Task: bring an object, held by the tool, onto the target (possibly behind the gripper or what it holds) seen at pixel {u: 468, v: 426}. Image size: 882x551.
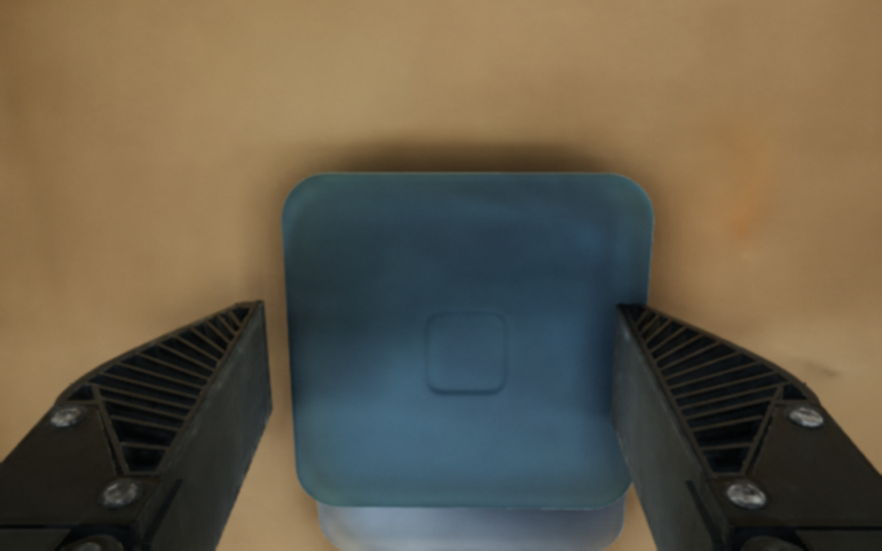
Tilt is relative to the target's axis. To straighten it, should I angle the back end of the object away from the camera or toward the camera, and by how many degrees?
Away from the camera, 5.2 degrees
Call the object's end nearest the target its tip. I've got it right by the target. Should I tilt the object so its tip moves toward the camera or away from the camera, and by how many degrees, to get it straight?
Tip toward the camera, 5.2°
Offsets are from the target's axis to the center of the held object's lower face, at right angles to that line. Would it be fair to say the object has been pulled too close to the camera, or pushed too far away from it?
pulled
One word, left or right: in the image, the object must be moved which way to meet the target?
right
